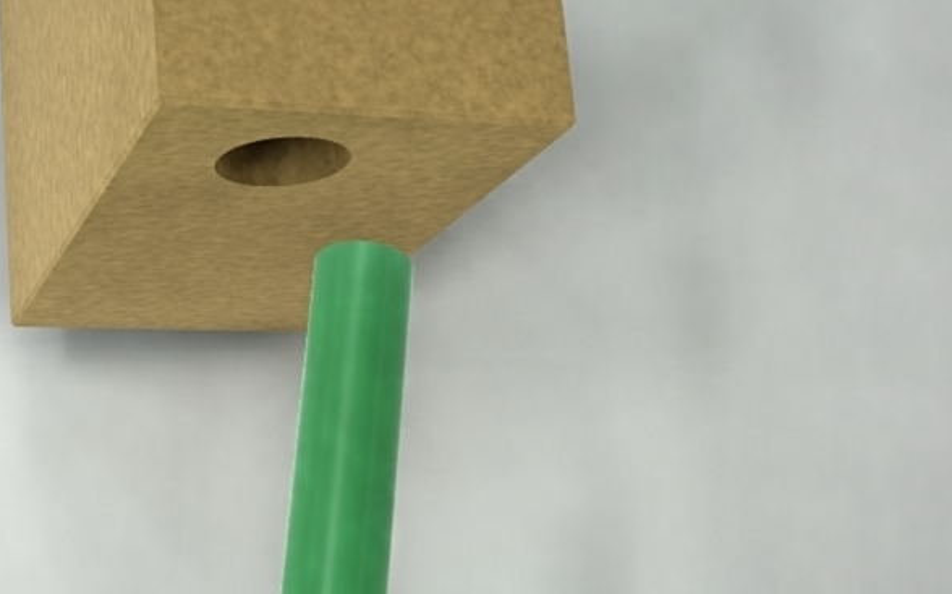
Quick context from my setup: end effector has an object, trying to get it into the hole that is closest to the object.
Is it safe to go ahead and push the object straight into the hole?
Not yet. Tilt the object's rear end 9.6° right and 11.1° farther from the camera, pivoting on its leading end. Move the object 6 mm left and 7 mm farther from the camera. Then guide it straight in.
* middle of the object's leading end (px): [364, 264]
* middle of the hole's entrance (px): [282, 162]
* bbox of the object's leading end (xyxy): [315, 240, 413, 287]
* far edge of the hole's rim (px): [286, 185]
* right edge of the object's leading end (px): [414, 268]
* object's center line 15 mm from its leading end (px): [347, 436]
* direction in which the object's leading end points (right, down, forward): [0.10, -0.91, 0.39]
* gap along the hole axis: 12 mm
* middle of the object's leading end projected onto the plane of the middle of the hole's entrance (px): [352, 124]
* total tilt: 14.6°
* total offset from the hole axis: 10 mm
